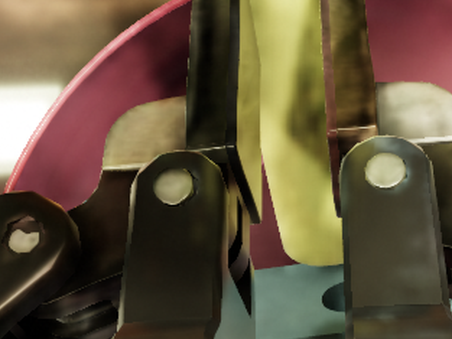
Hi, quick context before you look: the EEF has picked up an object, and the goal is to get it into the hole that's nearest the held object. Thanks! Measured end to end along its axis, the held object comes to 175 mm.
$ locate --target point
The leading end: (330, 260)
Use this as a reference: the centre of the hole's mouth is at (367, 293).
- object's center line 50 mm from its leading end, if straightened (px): (284, 93)
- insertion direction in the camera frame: [0.15, 0.67, 0.73]
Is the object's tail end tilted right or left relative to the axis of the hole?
right
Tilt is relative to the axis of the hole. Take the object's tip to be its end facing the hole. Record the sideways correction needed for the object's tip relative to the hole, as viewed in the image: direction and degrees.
Right, 3°
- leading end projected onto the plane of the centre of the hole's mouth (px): (332, 268)
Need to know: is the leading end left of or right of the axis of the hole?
left
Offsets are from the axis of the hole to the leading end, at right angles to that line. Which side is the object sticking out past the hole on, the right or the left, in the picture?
left
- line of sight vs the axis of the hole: 38°
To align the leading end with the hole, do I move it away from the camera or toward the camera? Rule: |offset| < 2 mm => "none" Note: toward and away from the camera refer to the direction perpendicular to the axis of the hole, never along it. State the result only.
toward
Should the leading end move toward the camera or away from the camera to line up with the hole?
toward
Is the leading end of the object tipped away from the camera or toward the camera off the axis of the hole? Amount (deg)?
away, 4°
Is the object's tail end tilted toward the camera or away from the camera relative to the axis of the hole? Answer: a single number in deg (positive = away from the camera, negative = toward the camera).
-4
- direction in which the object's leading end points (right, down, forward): [0.08, 0.63, 0.77]
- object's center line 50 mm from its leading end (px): (302, 100)
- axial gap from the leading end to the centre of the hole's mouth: 3.0 mm
